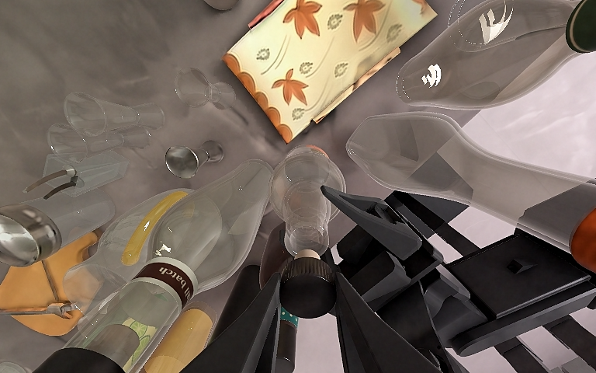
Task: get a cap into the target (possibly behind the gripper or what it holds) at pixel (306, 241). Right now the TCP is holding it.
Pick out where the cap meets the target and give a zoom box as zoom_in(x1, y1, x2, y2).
zoom_in(250, 210, 360, 320)
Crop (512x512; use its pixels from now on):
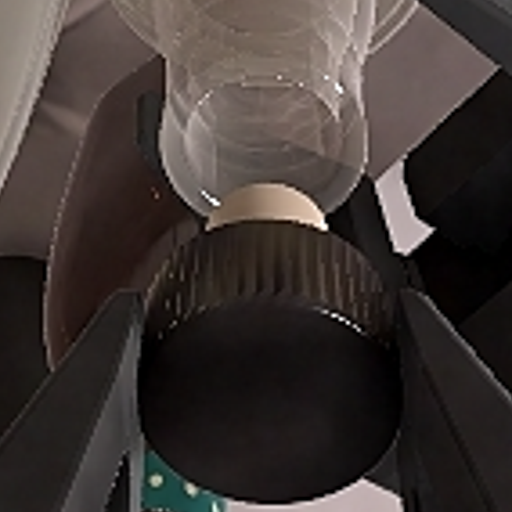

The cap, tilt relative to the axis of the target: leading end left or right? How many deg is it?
0°

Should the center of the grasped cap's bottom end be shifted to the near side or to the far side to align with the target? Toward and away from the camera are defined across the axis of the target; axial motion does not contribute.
Near side

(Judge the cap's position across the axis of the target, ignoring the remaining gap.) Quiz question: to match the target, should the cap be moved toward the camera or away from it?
Toward it
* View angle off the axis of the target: 34°
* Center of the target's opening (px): (263, 148)
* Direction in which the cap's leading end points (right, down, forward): [0.03, -0.33, 0.94]
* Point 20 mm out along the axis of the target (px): (262, 242)
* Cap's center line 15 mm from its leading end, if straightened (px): (266, 315)
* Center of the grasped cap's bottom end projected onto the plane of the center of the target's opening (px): (266, 161)
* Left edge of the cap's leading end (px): (206, 227)
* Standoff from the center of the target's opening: 14.7 mm
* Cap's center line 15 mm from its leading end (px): (267, 317)
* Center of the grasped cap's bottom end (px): (266, 228)
